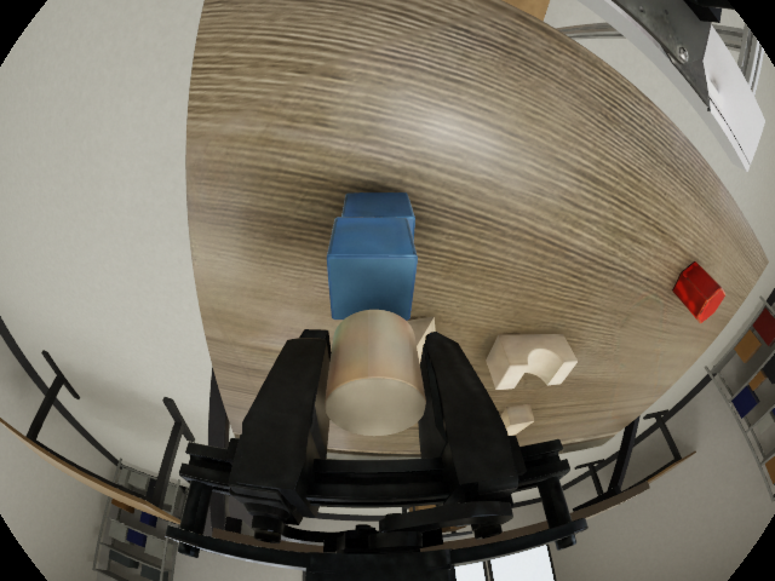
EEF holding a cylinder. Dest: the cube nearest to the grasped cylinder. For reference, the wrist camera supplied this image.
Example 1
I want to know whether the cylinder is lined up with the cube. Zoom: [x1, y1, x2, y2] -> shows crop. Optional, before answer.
[250, 130, 560, 440]
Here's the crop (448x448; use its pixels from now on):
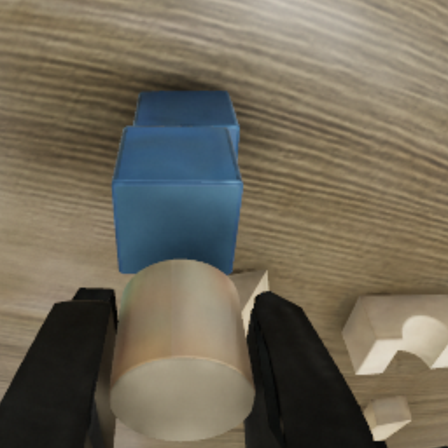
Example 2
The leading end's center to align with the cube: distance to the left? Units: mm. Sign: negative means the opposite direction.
0
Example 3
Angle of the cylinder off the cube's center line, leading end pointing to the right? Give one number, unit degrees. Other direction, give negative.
0.6
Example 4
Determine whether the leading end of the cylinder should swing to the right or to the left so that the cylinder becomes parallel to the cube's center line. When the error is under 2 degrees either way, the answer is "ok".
ok
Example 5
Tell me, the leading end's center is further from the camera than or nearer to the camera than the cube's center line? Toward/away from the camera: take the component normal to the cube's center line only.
further
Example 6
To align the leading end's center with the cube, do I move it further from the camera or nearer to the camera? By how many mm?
nearer, 16 mm
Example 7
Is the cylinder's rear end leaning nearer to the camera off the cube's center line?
yes
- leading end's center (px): (180, 305)
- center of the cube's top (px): (176, 233)
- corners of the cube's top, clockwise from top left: (109, 180), (245, 182), (232, 276), (117, 276)
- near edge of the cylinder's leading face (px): (179, 257)
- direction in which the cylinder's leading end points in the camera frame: [-0.04, -0.53, 0.85]
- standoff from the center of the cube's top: 9 mm
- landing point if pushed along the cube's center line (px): (179, 280)
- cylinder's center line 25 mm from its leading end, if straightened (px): (183, 393)
